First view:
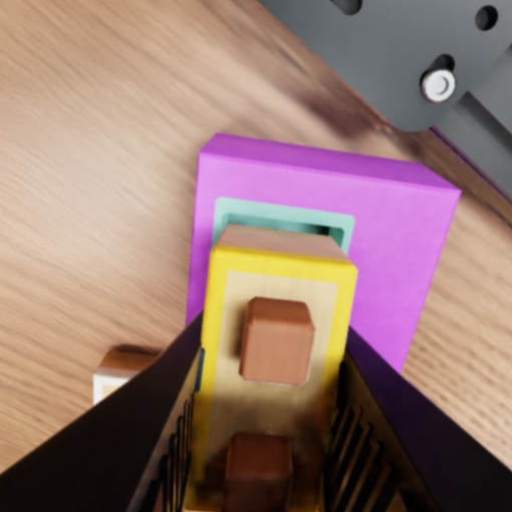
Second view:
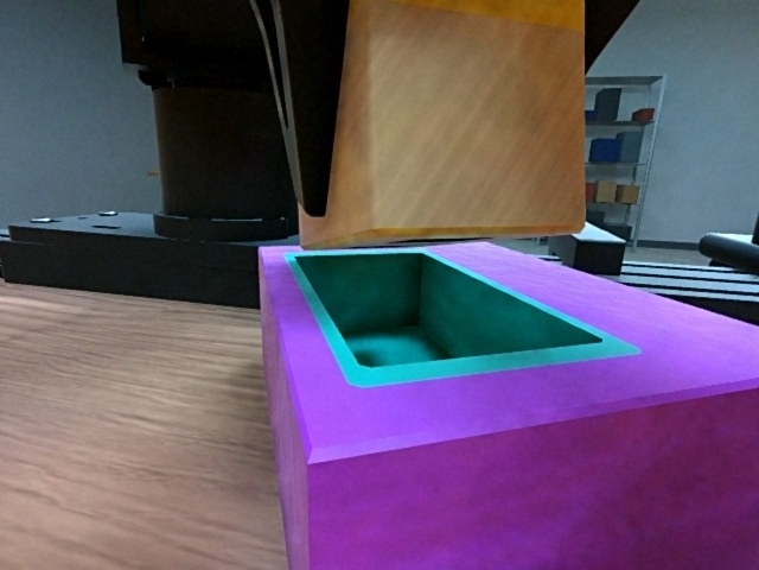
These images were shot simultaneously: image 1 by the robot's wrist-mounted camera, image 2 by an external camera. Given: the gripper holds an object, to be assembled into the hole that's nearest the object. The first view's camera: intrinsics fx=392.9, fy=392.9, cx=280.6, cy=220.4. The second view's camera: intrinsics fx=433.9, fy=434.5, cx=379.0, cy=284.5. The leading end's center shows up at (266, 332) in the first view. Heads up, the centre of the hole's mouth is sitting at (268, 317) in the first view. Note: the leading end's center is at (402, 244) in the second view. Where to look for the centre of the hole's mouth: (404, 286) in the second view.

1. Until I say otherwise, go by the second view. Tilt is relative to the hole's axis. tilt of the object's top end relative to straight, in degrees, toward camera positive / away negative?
-11°

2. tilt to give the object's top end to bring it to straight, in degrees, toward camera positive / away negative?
+11°
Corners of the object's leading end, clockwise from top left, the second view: (299, 250), (373, 237), (591, 233), (414, 247)

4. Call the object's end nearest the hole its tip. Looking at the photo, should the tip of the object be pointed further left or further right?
It should be pointed further left.

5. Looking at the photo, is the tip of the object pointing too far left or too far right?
It's pointing too far right.
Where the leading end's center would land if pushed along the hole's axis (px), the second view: (400, 285)

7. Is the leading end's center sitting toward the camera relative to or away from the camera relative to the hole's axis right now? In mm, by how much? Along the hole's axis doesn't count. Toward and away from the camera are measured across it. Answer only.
0 mm
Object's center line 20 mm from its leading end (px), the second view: (398, 140)
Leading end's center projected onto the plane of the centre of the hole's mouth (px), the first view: (267, 315)
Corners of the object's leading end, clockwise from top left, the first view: (225, 222), (334, 235), (303, 431), (203, 421)
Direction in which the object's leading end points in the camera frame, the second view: [0.04, 1.00, 0.06]
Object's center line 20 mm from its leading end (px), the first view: (266, 367)
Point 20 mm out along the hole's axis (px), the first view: (267, 361)
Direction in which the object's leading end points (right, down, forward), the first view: [-0.04, -0.17, 0.98]
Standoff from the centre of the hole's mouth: 8 mm

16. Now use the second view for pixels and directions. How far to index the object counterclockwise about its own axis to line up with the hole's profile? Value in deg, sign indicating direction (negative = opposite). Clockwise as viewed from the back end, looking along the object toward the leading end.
-1
